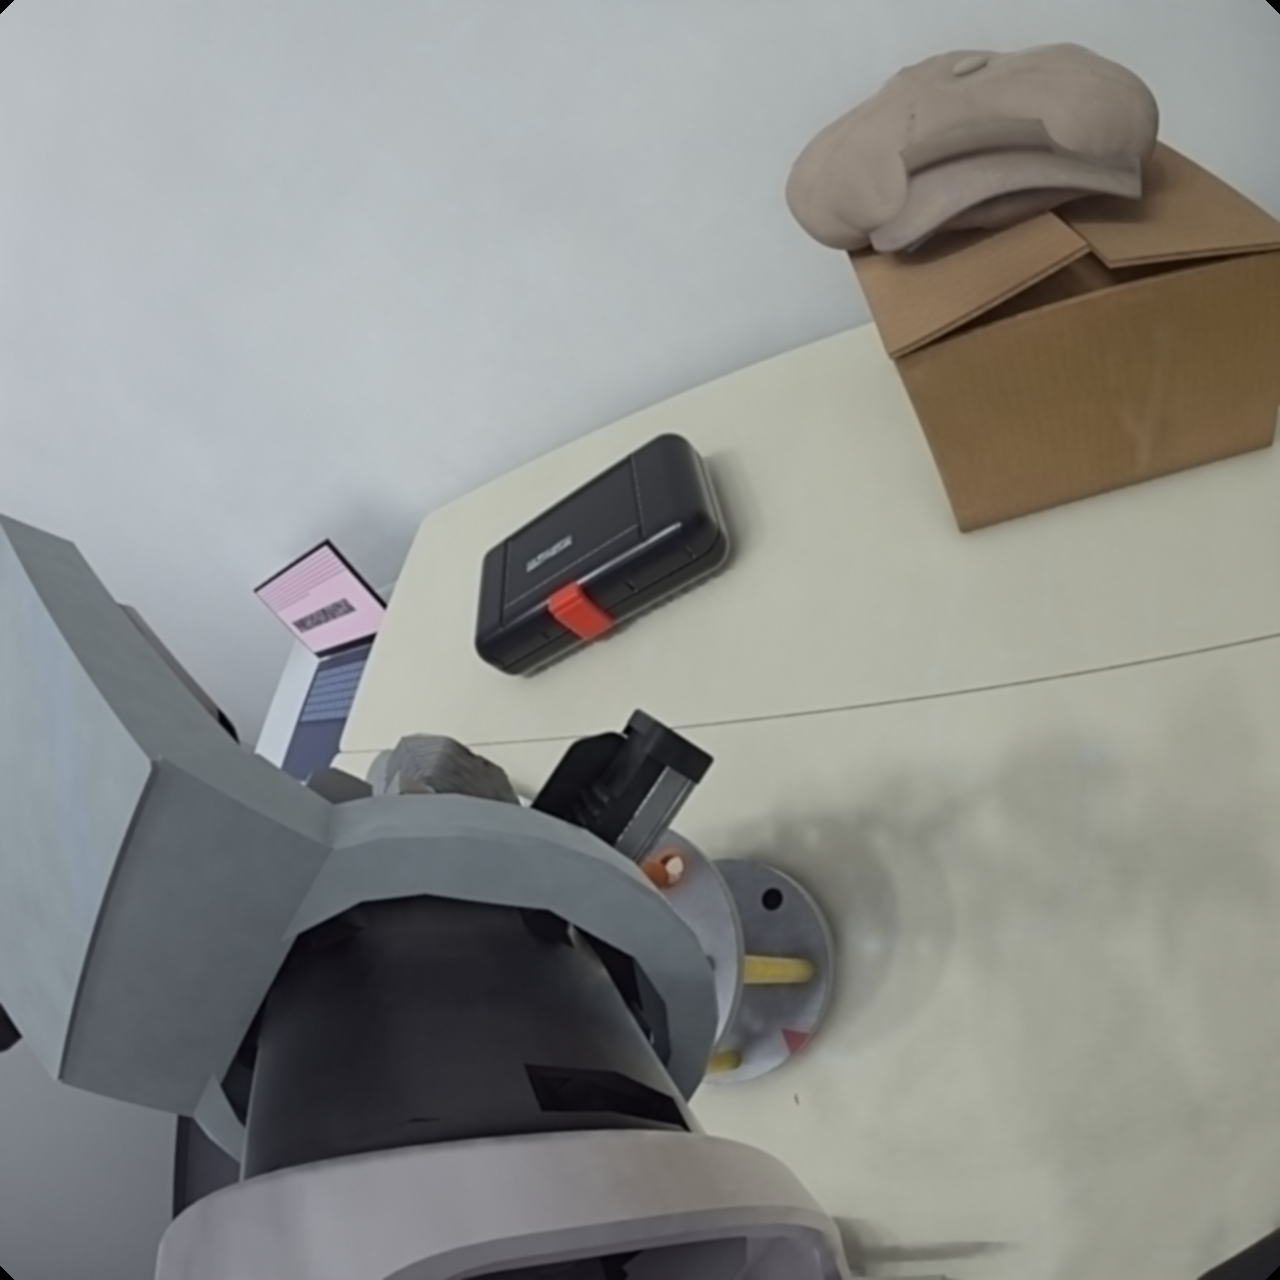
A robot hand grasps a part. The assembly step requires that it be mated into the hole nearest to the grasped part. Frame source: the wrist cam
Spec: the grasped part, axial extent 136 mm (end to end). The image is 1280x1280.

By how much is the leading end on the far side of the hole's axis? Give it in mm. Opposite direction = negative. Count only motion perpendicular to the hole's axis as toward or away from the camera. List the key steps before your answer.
Leading end at (660, 878), hole at (669, 868)
Gap along the axis ≈ 1.4 mm
Pushed straight in, it lands at (662, 878)
Its miss has a component of 3.3 px further from the camera
Scale that way ≈ 1.96 px/mm
Offset = 3.3 / 1.96 = 1.7 mm
=> 1.7

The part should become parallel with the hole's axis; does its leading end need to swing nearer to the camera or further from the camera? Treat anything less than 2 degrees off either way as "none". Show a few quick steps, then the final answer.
Leading end at (660, 878)
50 mm back along its center line: (583, 853)
If it were straight, that would be at (582, 854)
The difference has a component of 1.3 px nearer to the camera
At about 2.08 px/mm, that's 1.3 / 2.08 = 0.6 mm
Its rear end leans asin(0.6 / 50) = 1° that way, so its leading end points further from the camera
=> none

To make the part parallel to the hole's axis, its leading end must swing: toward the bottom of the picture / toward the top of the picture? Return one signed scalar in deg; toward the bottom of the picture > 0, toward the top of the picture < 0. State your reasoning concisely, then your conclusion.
Leading end at (660, 878)
50 mm back along its center line: (583, 853)
If it were straight, that would be at (582, 854)
The difference has a component of 0.8 px toward the top of the picture
At about 2.77 px/mm, that's 0.8 / 2.77 = 0.3 mm
Its rear end leans asin(0.3 / 50) = 0° that way
=> 0
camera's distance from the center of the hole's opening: 26.2 cm
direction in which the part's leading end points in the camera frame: [0.57, 0.46, 0.68]
